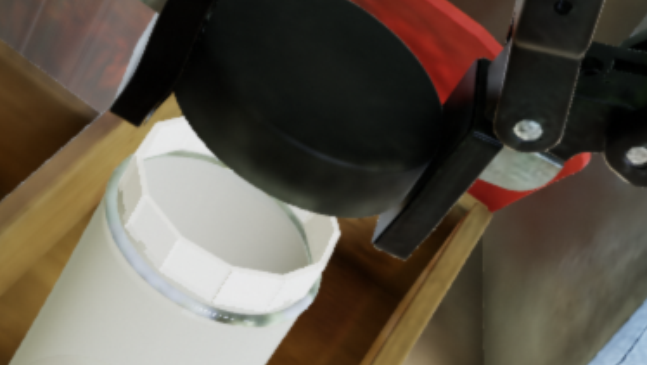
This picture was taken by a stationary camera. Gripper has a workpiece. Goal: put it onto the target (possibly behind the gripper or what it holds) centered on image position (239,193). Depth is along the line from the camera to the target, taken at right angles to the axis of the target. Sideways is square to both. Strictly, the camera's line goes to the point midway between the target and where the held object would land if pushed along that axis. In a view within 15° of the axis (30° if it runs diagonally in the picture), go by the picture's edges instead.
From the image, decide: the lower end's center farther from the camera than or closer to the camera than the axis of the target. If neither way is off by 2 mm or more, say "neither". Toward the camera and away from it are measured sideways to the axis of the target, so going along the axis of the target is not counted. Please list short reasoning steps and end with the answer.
Lower end at x=293, y=116, target at x=239, y=193
Gap along the axis ≈ 27.0 mm
Pushed straight on, it lands at x=233, y=213
Its miss has a component of 19.9 px closer to the camera
Scale that way ≈ 3.14 px/mm
Offset = 19.9 / 3.14 = 6.3 mm
Answer: Closer
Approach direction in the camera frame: [-0.42, 0.66, 0.62]
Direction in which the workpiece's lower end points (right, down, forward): [-0.43, 0.65, 0.62]
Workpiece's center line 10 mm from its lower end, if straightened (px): x=317, y=78
